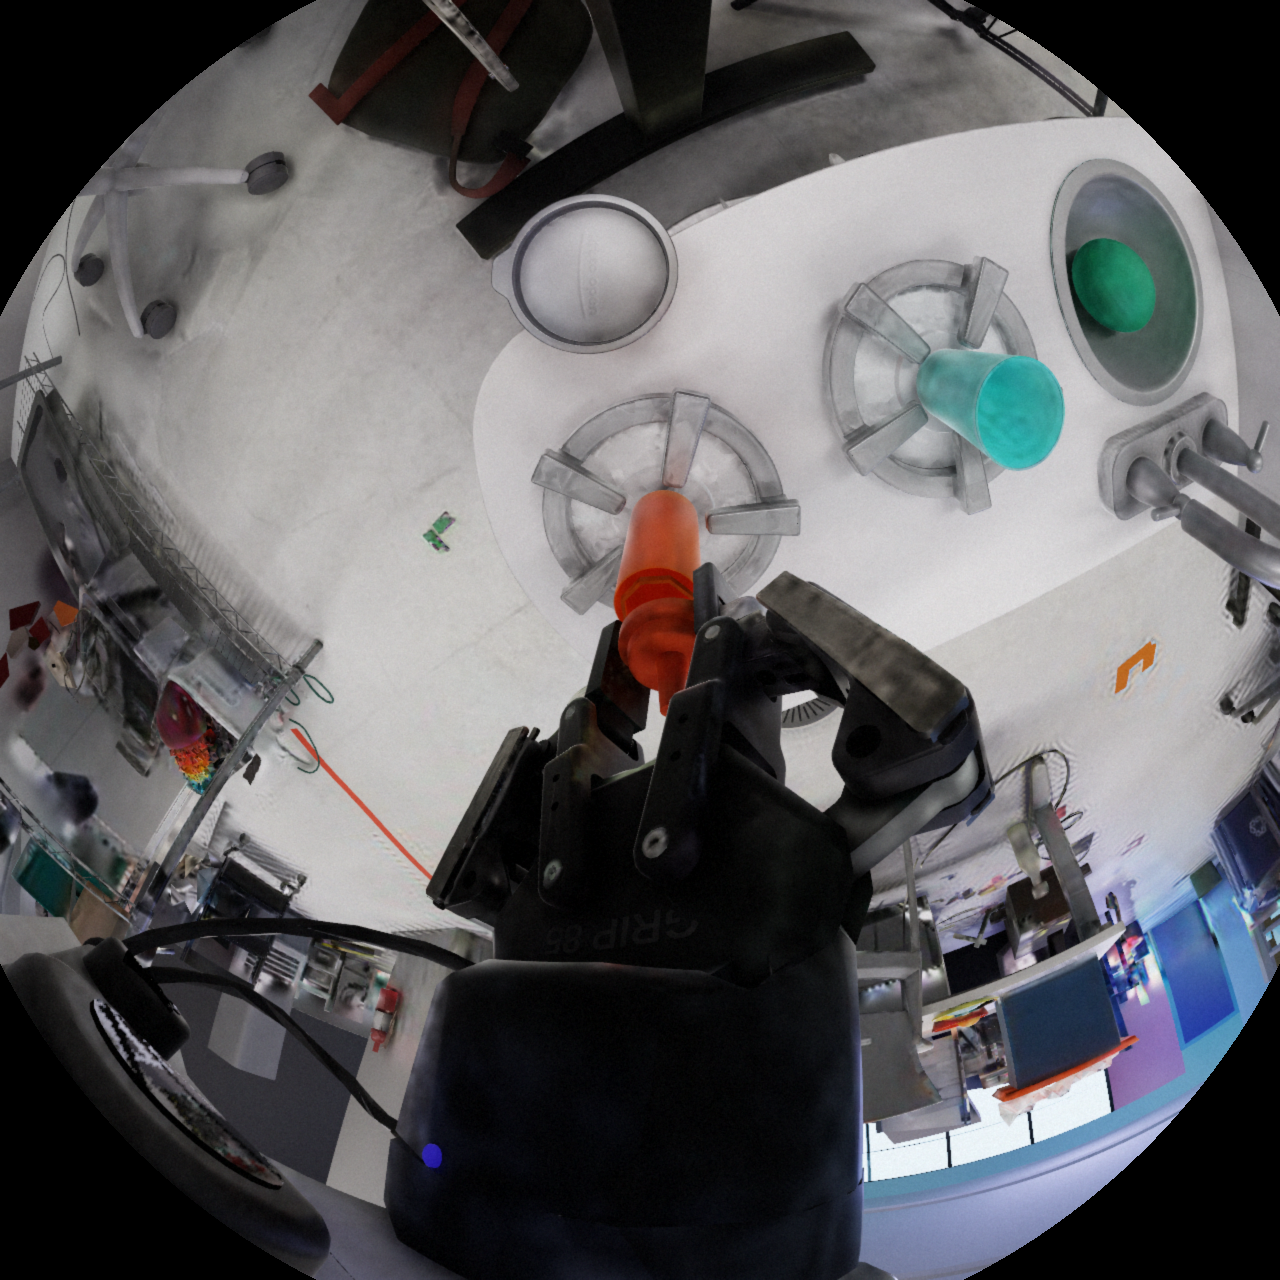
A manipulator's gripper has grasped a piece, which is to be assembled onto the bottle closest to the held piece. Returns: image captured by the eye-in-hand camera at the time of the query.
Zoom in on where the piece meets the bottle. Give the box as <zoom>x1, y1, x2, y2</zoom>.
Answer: <zoom>510, 530, 790, 810</zoom>
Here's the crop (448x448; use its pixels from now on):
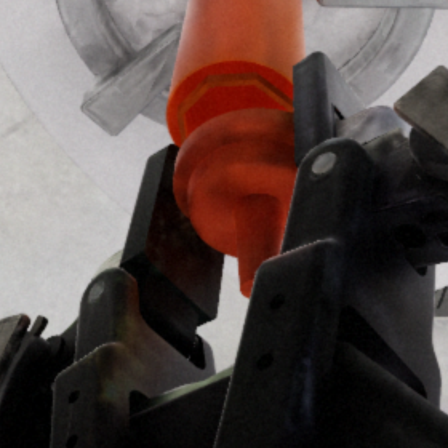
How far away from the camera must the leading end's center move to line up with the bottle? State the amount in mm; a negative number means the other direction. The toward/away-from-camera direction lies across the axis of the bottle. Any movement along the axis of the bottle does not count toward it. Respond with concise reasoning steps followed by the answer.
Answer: Leading end at (260, 174), bottle at (236, 130)
Gap along the axis ≈ 27.0 mm
Pushed straight on, it lands at (261, 104)
Its miss has a component of 26.6 px toward the camera
Scale that way ≈ 3.54 px/mm
Offset = 26.6 / 3.54 = 7.5 mm
Final answer: +7.5
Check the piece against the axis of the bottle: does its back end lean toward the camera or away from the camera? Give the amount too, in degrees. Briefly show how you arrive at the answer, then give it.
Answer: If it were straight, the piece would be seen about 37° from end-on
It's seen about 41° from end-on
Its back end leans 41 - 37 = 4° away from the camera, so its leading end points toward the camera
Final answer: 4 degrees away
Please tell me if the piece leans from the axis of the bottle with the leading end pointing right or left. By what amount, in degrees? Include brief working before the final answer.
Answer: Leading end at (260, 174)
20 mm back along its center line: (259, 243)
If it were straight, that would be at (258, 238)
The difference has a component of 0.5 px right
At about 5.34 px/mm, that's 0.5 / 5.34 = 0.1 mm
Its back end leans asin(0.1 / 20) = 0° that way
Final answer: 0 degrees
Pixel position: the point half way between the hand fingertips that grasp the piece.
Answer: (256, 133)
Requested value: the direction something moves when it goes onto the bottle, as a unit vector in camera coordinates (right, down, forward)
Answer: [0.06, -0.60, 0.80]
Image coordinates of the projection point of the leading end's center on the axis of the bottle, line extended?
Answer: (232, 201)
